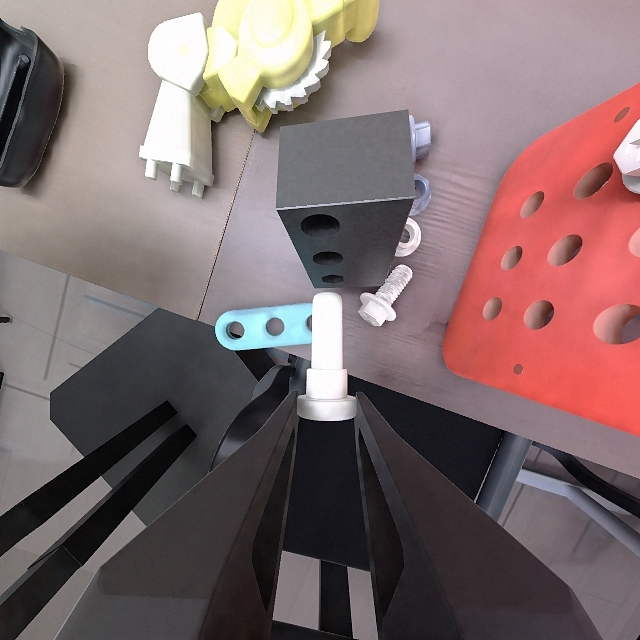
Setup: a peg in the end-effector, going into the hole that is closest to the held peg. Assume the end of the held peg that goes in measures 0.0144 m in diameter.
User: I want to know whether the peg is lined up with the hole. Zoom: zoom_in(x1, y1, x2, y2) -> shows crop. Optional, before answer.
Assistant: zoom_in(260, 230, 450, 420)
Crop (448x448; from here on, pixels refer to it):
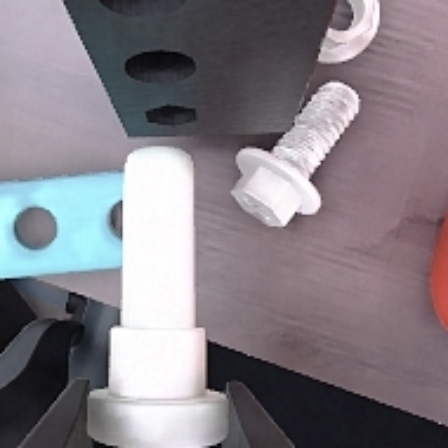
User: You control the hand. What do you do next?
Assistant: It's lined up and straight, so guide it straight in.
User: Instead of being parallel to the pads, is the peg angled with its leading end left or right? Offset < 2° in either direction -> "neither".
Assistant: neither
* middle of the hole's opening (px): (160, 68)
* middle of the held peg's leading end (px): (159, 153)
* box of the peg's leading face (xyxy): [126, 143, 191, 162]
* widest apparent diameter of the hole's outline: 72 px
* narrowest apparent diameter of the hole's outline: 33 px
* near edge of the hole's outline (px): (160, 50)
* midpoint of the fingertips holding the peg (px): (157, 404)
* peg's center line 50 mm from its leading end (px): (157, 404)
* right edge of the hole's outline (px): (196, 67)
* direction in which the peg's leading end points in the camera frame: [0.01, -0.98, 0.19]
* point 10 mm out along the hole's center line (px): (159, 111)
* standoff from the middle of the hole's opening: 19.6 mm
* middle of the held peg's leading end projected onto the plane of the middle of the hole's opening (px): (159, 67)
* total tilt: 1°
